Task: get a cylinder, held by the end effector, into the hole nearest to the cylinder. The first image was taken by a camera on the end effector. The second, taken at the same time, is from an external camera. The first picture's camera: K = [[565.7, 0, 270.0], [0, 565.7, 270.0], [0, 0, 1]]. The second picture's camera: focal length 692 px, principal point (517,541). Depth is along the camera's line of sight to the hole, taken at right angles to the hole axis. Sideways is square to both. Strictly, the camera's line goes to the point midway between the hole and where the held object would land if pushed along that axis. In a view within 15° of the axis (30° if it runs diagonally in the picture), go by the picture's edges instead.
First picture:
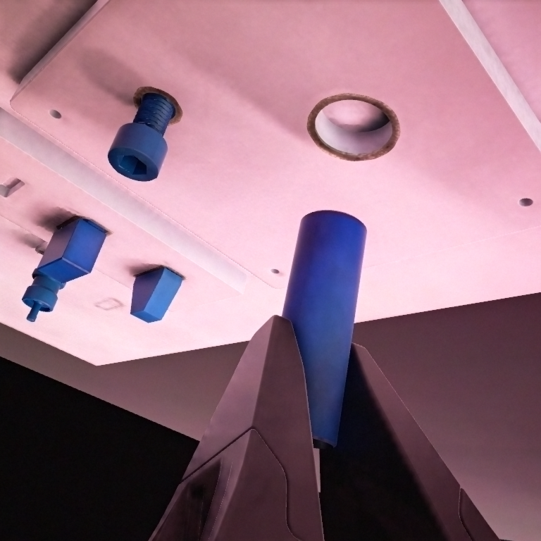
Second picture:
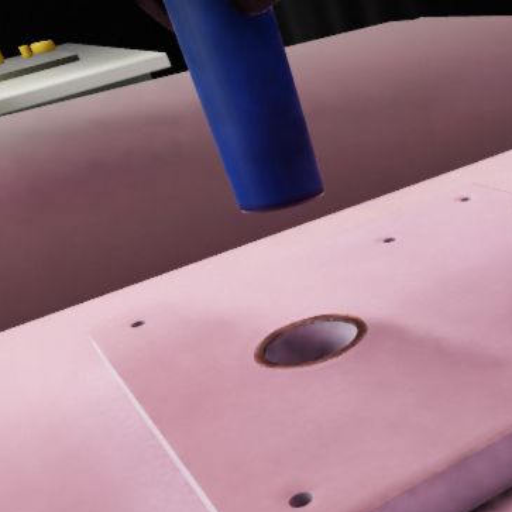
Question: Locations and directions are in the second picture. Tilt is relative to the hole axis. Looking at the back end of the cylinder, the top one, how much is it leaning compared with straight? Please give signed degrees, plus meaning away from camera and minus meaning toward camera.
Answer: +4°
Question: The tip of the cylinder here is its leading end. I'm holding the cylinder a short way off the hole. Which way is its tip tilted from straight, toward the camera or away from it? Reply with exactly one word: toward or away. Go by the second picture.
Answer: toward
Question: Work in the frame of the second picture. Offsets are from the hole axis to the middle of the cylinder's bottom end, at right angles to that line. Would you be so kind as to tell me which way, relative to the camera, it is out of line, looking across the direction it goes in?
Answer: Away from the camera
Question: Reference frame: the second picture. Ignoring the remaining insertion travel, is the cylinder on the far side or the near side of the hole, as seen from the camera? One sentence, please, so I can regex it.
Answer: It is on the far side.
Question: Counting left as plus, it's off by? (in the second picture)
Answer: -3.8 mm
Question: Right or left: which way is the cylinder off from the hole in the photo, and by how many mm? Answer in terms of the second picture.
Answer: Right, 3.8 mm
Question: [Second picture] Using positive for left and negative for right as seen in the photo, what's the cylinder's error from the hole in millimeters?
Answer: -3.8 mm
